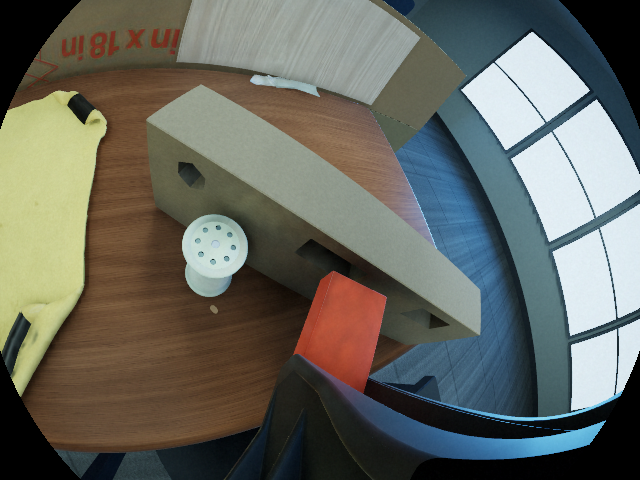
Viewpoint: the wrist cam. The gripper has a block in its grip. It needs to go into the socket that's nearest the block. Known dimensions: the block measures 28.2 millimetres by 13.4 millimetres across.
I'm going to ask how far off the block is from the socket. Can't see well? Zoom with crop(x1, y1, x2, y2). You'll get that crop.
crop(250, 190, 480, 420)
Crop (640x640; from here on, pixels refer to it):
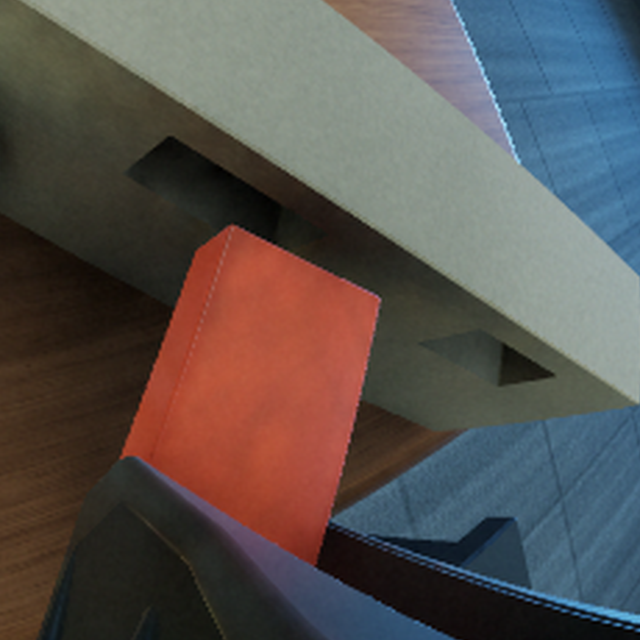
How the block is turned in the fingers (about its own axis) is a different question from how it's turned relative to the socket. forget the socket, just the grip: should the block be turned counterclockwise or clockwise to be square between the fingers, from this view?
clockwise
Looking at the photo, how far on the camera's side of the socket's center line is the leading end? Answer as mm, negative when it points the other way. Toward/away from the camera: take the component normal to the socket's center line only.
1.3
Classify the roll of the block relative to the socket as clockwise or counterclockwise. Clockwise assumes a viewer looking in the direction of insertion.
counterclockwise
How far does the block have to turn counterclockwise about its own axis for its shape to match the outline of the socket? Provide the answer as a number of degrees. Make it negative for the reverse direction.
-8
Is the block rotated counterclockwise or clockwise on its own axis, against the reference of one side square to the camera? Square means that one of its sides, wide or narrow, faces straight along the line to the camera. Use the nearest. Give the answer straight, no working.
clockwise
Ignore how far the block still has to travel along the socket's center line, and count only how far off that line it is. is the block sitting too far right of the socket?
yes
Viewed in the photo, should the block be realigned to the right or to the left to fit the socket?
Left
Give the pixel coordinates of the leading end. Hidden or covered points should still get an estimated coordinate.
(288, 273)
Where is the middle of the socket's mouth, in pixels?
(224, 204)
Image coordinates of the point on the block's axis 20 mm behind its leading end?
(255, 390)
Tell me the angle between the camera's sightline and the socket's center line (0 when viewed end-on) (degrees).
61
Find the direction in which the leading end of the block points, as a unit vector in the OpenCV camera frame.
[0.31, -0.77, 0.56]
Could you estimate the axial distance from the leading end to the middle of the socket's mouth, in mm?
9.7
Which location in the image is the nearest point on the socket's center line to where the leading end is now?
(208, 253)
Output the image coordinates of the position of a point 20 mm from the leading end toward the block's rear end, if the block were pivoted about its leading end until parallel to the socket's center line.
(255, 390)
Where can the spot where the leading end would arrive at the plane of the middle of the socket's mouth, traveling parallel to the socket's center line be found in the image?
(302, 223)
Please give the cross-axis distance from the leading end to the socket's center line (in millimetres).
13.5
